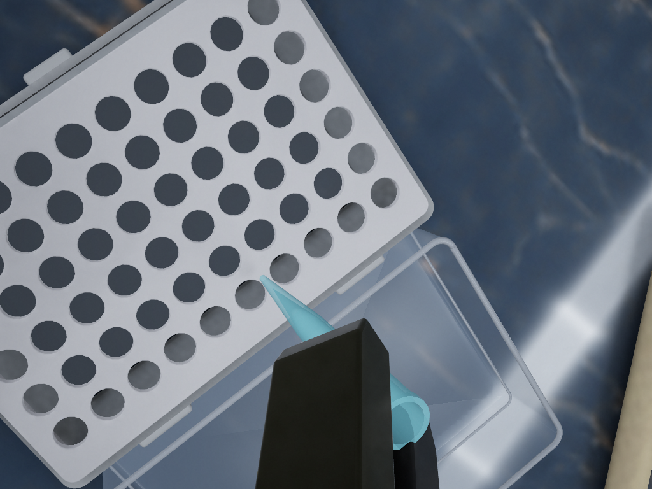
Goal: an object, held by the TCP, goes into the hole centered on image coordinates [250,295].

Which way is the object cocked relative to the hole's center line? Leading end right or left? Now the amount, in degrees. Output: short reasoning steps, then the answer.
Leading end at (262, 278)
50 mm back along its center line: (352, 368)
If it were straight, that would be at (319, 335)
The difference has a component of 34.3 px right
At about 5.44 px/mm, that's 34.3 / 5.44 = 6.3 mm
Its back end leans asin(6.3 / 50) = 7° that way, so its leading end points left
Answer: Left, 7°
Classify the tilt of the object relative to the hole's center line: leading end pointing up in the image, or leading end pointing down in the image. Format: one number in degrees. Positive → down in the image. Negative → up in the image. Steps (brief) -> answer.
Leading end at (262, 278)
50 mm back along its center line: (352, 368)
If it were straight, that would be at (319, 335)
The difference has a component of 37.5 px down in the image
At about 5.46 px/mm, that's 37.5 / 5.46 = 6.9 mm
Its back end leans asin(6.9 / 50) = 8° that way, so its leading end points up in the image
Answer: -8
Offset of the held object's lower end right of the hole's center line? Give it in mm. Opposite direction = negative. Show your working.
Leading end at (262, 278), hole at (250, 295)
Gap along the axis ≈ 3.4 mm
Pushed straight in, it lands at (259, 275)
Its miss has a component of 9.3 px right
Scale that way ≈ 4.07 px/mm
Offset = 9.3 / 4.07 = 2.3 mm
Answer: +2.3
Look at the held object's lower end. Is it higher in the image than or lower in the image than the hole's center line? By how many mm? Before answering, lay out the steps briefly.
Leading end at (262, 278), hole at (250, 295)
Gap along the axis ≈ 3.4 mm
Pushed straight in, it lands at (259, 275)
Its miss has a component of 19.6 px up in the image
Scale that way ≈ 4.02 px/mm
Offset = 19.6 / 4.02 = 4.9 mm
Answer: Higher, 4.9 mm
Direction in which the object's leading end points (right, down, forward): [-0.40, -0.28, 0.87]
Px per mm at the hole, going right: 4.1
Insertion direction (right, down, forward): [-0.28, -0.16, 0.95]
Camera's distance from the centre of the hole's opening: 17.9 cm
